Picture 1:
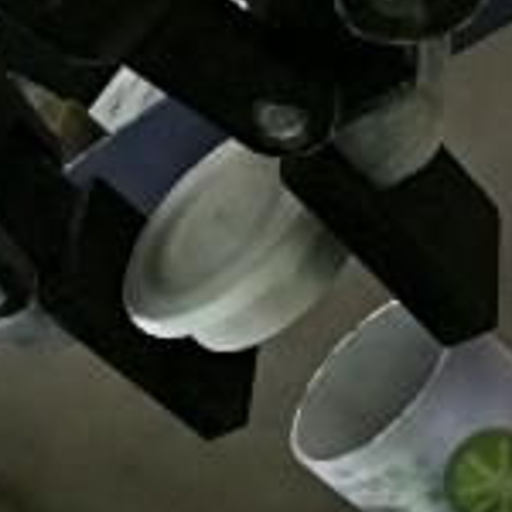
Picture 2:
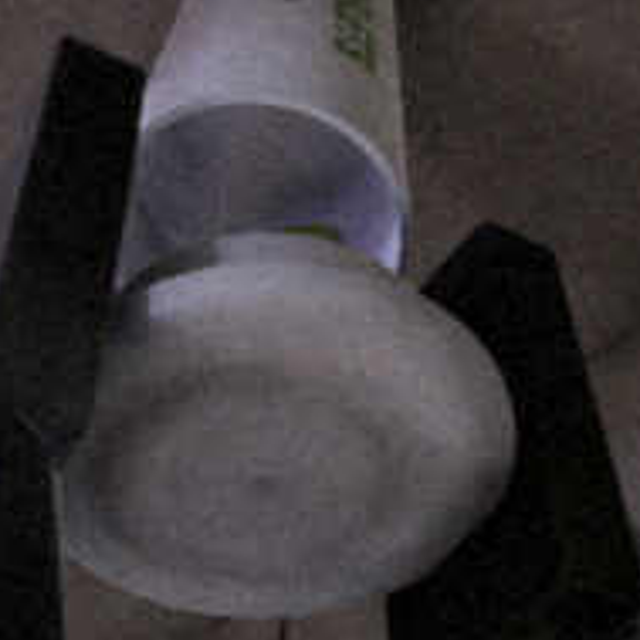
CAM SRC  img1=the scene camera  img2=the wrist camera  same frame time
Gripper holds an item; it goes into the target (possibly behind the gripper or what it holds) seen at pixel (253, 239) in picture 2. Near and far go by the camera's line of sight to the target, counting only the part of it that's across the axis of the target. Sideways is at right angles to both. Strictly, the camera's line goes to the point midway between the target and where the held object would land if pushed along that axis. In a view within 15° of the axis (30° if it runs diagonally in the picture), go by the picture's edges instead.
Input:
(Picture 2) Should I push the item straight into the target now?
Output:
No. Swing the item's tail end 6.7° left and 6.6° to the near side, pivoting on its leading end. Shift the item 2.7 mm left and 0.7 mm to the far side. Then push it straight in.
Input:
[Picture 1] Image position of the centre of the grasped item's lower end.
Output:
[273, 267]
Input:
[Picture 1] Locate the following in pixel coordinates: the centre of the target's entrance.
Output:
[370, 377]
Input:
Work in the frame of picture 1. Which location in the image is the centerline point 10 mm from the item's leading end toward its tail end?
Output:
[226, 219]
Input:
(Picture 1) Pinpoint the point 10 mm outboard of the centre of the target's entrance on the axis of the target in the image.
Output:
[319, 334]
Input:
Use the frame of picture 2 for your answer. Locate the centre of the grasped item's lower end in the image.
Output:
[265, 372]
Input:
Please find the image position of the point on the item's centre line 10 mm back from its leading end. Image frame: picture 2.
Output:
[269, 470]
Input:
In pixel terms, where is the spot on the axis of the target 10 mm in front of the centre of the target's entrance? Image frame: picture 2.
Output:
[243, 296]
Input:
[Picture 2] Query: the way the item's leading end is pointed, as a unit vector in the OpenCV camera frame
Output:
[-0.02, -0.64, 0.77]
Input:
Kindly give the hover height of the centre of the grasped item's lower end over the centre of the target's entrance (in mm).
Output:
21.4 mm
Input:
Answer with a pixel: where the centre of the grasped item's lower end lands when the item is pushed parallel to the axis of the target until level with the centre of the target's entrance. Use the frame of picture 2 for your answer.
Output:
[282, 237]
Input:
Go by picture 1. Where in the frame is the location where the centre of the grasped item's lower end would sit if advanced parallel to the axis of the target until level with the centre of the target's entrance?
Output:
[384, 362]
